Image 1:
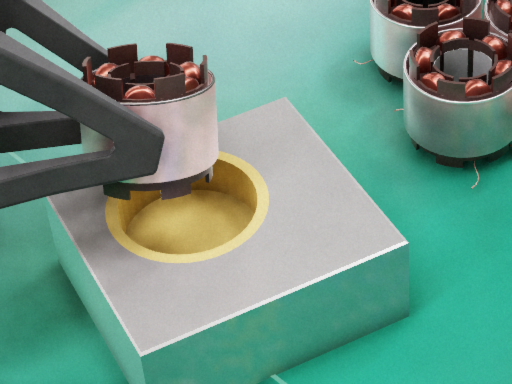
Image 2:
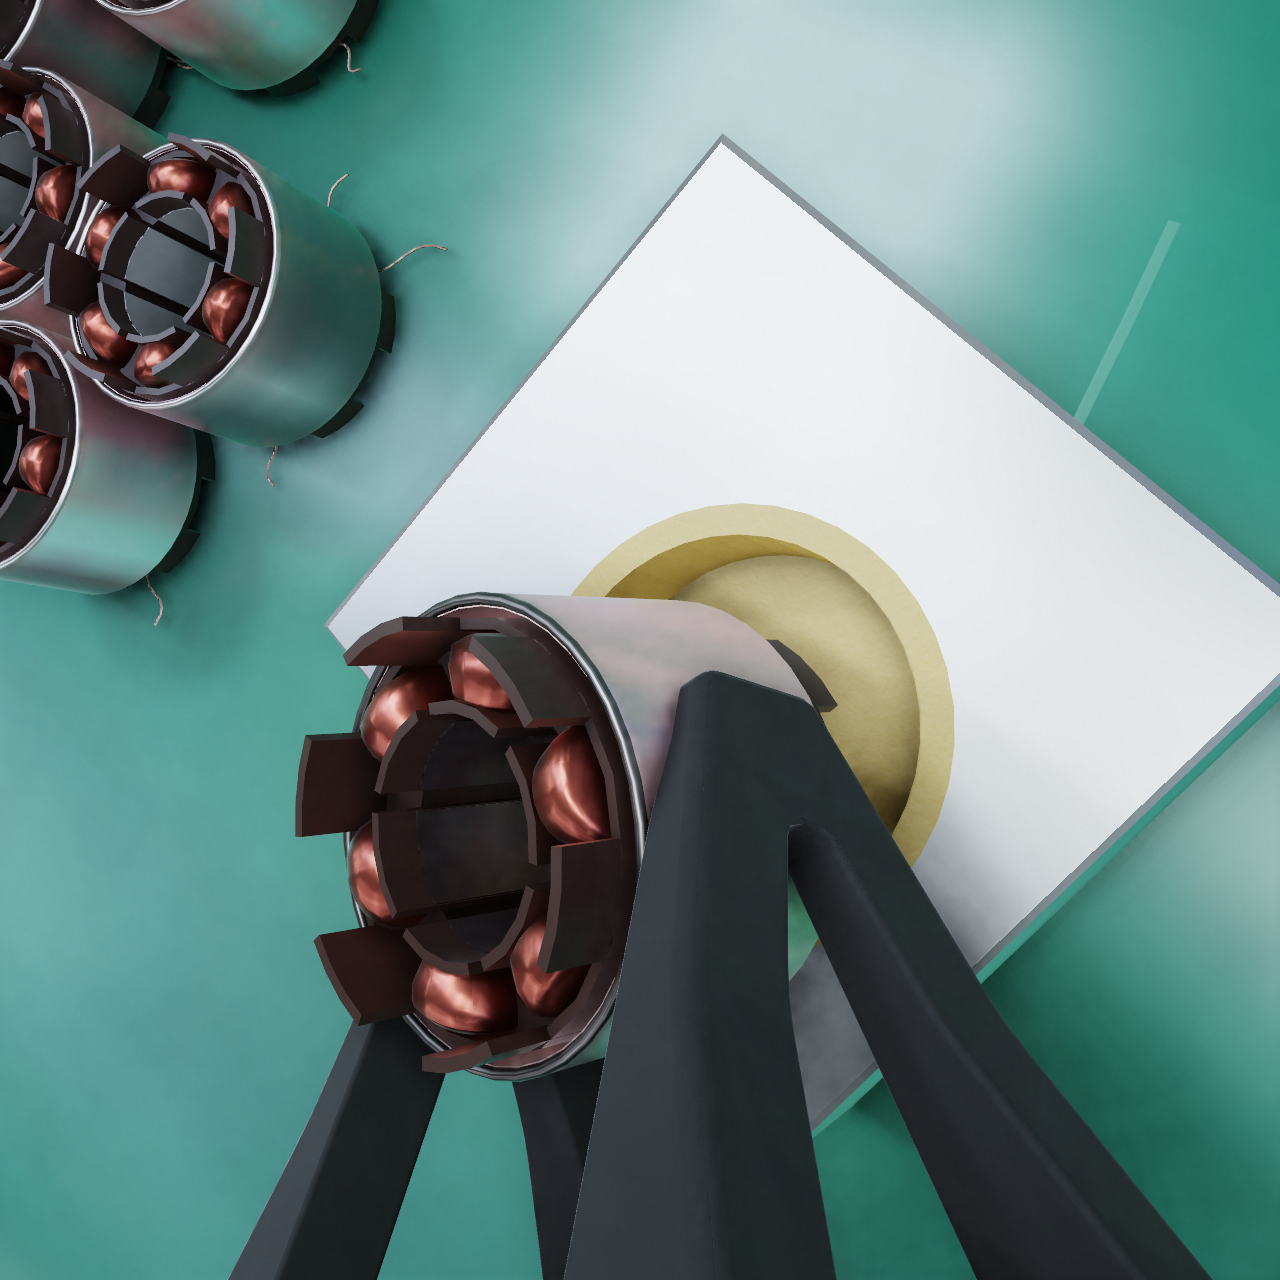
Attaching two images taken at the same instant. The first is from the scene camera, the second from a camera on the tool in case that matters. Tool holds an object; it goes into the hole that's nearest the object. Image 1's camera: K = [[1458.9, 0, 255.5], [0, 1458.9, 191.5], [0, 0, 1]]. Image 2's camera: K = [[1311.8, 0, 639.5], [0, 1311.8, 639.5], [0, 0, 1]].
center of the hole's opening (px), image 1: [186, 203]
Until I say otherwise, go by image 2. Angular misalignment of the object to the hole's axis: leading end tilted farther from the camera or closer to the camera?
closer
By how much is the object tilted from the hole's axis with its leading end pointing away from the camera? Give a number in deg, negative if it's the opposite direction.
-20
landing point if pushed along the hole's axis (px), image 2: [760, 802]
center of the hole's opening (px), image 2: [725, 728]
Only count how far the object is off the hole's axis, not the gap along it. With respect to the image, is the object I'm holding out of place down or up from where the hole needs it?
down
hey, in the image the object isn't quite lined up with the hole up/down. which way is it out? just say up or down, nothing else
down
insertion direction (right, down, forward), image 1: [0.07, 0.72, 0.68]
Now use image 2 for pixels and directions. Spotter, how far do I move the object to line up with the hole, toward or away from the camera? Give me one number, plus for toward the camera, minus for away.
-5 mm
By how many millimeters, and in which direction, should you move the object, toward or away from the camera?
5 mm away from the camera
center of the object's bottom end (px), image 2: [716, 804]
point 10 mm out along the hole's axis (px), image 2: [694, 724]
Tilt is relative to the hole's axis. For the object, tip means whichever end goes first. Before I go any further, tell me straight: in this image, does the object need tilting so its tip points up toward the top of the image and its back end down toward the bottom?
No
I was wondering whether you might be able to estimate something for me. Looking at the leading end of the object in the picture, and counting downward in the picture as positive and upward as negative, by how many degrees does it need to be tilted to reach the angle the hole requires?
+5°
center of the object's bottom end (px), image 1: [152, 177]
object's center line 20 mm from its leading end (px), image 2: [584, 820]
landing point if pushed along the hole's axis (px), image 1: [157, 208]
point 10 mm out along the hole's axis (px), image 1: [183, 182]
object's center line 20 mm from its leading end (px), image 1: [148, 121]
